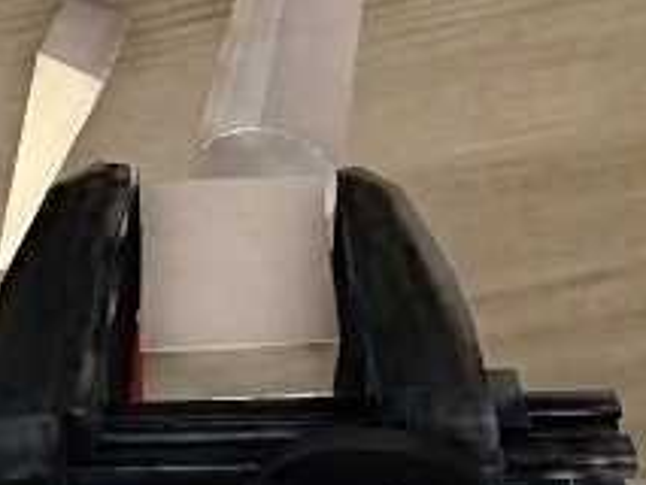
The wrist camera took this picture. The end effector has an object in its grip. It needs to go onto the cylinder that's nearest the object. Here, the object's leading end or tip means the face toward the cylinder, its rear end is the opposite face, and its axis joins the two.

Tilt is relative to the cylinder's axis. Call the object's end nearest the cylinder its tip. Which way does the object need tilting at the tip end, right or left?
Right
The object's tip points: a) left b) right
a
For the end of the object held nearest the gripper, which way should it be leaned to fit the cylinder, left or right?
left
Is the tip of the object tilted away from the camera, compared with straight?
No
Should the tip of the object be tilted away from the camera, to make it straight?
Yes
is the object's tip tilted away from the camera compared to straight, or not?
no
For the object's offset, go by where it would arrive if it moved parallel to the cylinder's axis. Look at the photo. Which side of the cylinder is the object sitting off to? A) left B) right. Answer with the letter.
A
